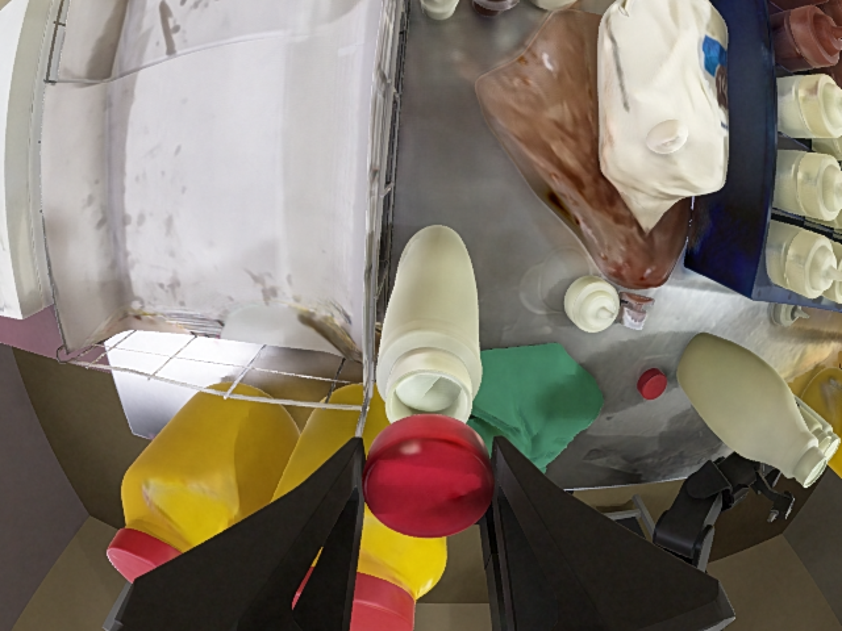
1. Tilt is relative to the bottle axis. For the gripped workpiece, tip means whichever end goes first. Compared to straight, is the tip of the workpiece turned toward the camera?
No
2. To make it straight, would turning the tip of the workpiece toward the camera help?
Yes
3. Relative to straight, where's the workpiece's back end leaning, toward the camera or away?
It's leaning toward the camera.
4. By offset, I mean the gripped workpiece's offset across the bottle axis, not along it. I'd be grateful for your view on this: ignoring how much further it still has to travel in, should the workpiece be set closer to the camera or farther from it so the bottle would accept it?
closer
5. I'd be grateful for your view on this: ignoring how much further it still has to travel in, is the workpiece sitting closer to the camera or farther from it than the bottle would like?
farther
